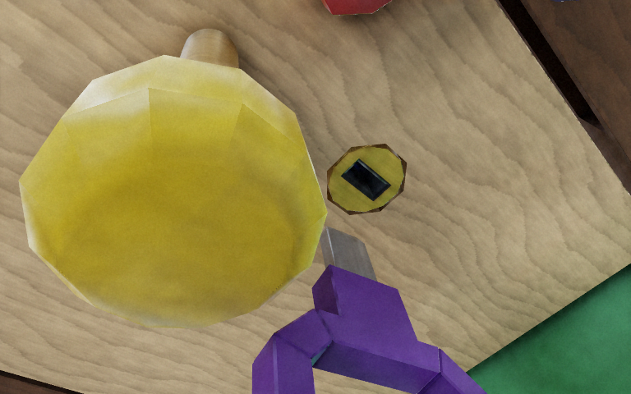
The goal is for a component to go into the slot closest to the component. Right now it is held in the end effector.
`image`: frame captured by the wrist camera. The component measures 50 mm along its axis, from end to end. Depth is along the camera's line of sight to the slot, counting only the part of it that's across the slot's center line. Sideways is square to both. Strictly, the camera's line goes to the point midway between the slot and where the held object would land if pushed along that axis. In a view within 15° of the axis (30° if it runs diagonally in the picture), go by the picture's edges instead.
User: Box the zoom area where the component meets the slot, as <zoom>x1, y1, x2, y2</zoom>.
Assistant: <zoom>240, 130, 500, 390</zoom>
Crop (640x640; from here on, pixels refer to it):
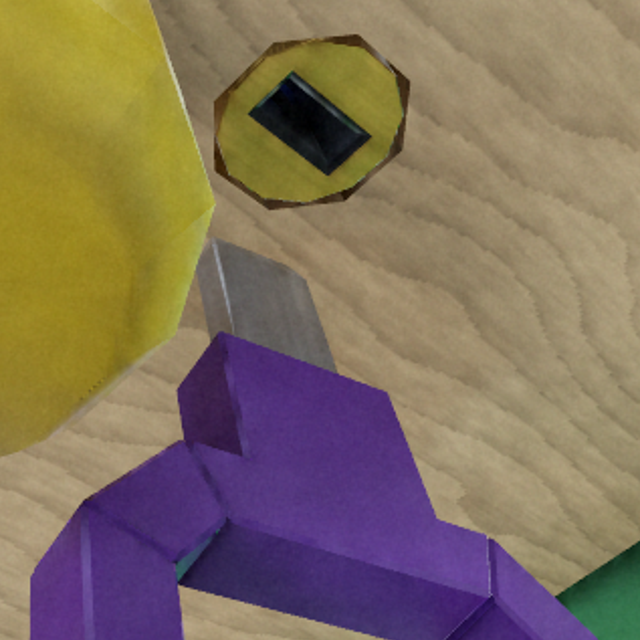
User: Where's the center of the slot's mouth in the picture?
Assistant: x=310, y=126
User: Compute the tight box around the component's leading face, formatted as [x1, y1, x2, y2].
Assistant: [195, 227, 297, 283]
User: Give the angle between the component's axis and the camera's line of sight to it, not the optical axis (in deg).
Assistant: 38
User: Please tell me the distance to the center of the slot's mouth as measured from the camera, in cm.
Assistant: 10.0 cm
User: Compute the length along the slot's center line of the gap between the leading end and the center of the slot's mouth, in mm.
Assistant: 18
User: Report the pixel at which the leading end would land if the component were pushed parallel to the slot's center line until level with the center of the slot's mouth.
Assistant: x=205, y=136
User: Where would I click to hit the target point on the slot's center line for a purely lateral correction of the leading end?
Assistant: x=367, y=242
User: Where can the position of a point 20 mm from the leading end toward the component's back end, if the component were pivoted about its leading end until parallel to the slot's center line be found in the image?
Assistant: x=312, y=452
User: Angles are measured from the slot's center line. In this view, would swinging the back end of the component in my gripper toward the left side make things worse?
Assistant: Yes
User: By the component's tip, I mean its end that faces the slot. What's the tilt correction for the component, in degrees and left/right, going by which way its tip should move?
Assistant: 2° left
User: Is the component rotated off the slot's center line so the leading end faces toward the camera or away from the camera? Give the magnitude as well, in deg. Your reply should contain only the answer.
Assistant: 4° away
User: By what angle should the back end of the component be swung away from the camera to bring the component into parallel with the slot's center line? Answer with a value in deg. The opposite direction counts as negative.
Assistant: 4
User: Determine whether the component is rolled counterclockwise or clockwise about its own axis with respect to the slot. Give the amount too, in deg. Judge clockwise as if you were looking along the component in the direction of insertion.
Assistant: 15° counterclockwise
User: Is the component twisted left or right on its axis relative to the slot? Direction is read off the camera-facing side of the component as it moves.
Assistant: left
